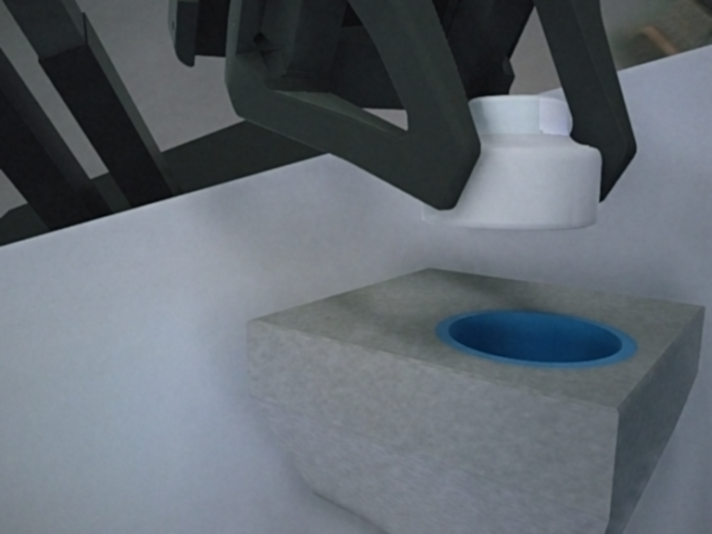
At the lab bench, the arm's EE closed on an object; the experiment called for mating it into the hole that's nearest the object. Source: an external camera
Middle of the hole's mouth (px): (532, 334)
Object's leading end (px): (506, 222)
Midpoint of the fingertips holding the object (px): (542, 180)
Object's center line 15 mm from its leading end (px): (509, 145)
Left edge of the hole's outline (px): (448, 327)
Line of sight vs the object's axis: 85 deg
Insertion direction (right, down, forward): [-0.01, 0.98, 0.19]
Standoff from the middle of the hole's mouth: 24.8 mm
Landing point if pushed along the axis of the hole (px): (500, 341)

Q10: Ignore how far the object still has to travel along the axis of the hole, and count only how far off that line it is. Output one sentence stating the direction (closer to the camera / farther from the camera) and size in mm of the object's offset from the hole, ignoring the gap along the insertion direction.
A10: The object is 7.3 mm closer to the camera.

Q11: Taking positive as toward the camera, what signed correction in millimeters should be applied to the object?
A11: -7.3 mm

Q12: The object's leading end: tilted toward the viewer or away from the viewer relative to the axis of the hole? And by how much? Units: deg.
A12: 1 deg toward

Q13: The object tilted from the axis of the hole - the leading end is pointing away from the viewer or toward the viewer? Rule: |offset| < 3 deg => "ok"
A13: ok
